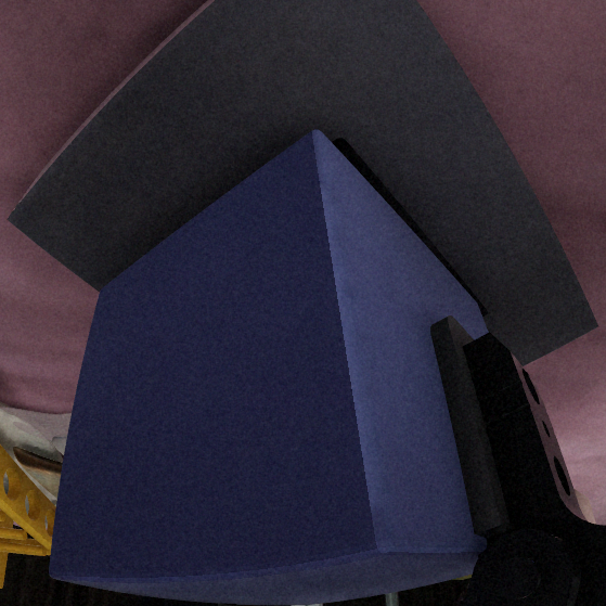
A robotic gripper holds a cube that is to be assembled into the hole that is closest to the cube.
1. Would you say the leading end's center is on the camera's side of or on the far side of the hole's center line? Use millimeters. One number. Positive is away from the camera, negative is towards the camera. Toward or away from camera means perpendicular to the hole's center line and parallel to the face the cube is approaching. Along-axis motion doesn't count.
-8
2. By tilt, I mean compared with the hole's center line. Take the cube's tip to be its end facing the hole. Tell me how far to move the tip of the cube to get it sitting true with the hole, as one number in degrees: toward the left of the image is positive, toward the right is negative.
-4°
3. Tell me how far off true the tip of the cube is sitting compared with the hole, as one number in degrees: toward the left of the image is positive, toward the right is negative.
4°
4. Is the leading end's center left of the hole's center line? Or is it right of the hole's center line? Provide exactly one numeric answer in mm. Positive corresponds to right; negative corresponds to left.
-5
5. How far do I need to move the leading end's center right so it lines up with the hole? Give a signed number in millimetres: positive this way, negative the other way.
5
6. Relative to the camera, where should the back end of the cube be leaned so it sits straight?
Toward the camera
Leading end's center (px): (298, 300)
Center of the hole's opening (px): (319, 303)
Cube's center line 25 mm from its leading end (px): (306, 391)
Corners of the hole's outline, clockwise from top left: (132, 282), (341, 135), (489, 313), (306, 398)
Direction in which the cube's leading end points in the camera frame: [-0.10, -0.64, 0.76]
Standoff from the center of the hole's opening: 6 mm
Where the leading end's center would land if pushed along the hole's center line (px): (298, 282)
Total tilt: 5 deg
